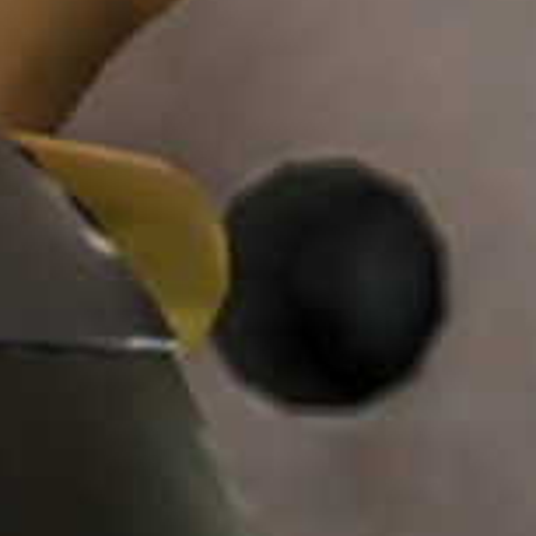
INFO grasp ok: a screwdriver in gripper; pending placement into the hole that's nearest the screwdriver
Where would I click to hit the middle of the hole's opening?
(319, 287)

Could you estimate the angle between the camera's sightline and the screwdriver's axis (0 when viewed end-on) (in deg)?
36.0°

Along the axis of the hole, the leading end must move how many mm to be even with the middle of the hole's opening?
22.7 mm

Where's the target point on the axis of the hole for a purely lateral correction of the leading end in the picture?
(192, 272)

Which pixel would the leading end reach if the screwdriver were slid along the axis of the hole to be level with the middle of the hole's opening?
(271, 282)

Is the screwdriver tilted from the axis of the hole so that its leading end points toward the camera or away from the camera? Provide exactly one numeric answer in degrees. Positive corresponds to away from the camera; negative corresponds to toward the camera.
-6.7

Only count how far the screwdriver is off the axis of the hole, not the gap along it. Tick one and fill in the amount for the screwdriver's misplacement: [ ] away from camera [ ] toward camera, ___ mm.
Away from camera, 4.4 mm

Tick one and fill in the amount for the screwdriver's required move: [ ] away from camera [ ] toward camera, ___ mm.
Toward camera, 4.4 mm
